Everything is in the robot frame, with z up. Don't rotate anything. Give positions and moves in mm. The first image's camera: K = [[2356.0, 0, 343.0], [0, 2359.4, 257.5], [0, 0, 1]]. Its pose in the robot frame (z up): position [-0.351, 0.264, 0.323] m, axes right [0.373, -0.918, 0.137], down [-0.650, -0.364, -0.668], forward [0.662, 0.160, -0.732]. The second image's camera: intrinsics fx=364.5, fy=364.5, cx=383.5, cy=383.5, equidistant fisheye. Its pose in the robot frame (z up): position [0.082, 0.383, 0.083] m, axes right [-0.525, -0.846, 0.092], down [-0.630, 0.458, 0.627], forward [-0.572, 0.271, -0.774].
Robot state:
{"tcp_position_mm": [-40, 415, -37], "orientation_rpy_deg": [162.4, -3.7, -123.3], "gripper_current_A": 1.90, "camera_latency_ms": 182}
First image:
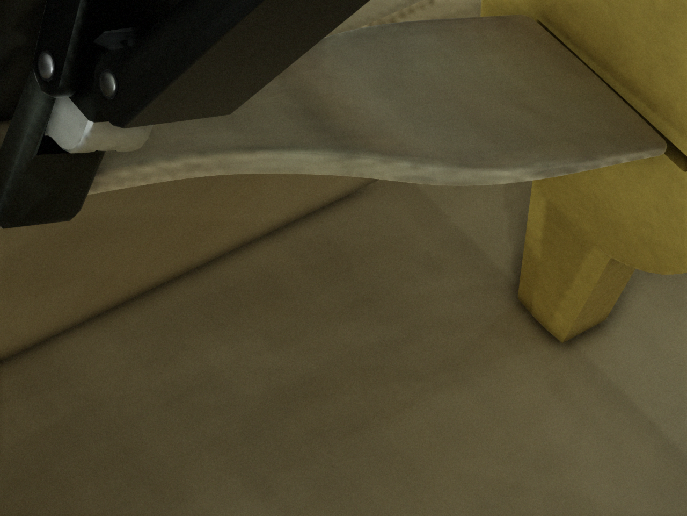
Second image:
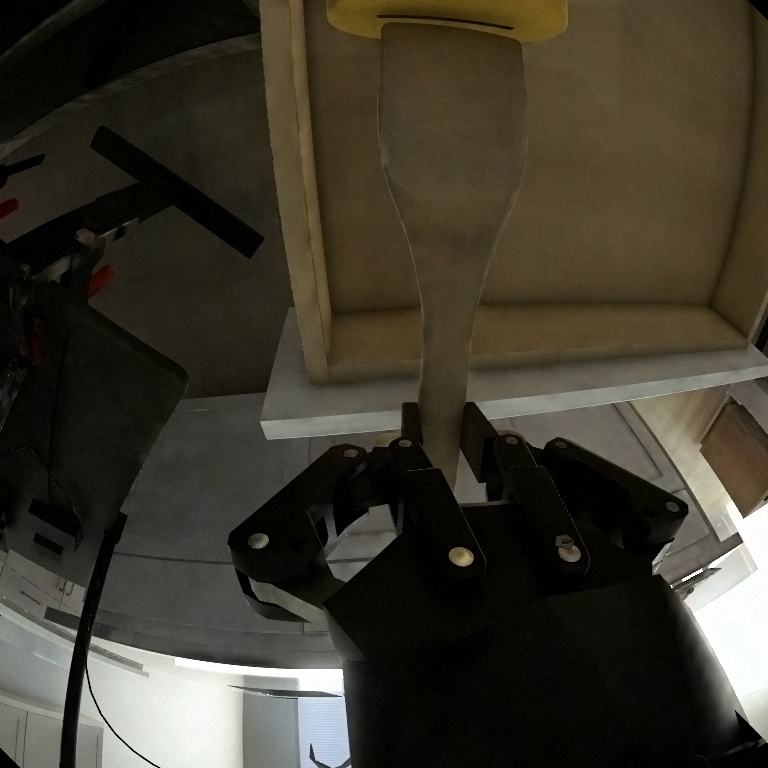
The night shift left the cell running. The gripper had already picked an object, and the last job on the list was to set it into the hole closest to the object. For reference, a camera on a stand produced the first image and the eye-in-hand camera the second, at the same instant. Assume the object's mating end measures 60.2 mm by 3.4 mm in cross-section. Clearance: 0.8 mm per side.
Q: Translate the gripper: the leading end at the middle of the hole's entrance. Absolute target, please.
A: [-34, 412, -45]

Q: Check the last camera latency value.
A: 182 ms
